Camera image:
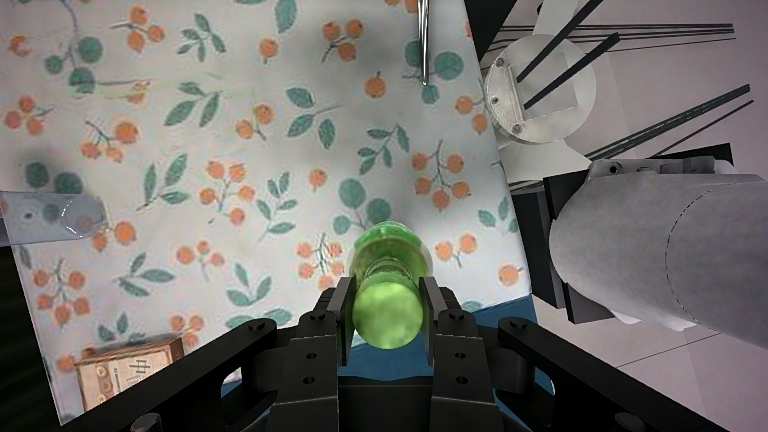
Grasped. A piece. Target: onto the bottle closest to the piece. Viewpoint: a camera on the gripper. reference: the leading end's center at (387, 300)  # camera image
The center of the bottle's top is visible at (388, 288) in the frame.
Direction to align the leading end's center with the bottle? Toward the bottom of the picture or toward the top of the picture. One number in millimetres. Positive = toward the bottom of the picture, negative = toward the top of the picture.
-0.2
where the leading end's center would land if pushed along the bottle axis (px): (388, 288)
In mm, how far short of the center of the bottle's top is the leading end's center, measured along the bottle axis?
Hard to tell from nearly end-on: about 21 to 40 mm. A side view would settle it.
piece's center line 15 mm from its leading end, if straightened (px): (387, 310)
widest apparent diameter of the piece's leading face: 66 px
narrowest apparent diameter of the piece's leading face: 62 px
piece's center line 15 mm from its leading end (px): (387, 314)
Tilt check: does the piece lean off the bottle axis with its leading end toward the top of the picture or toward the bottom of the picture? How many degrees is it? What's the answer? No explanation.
up, 7°
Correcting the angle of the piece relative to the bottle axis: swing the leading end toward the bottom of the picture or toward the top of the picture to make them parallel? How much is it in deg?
down, 7°
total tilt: 7°
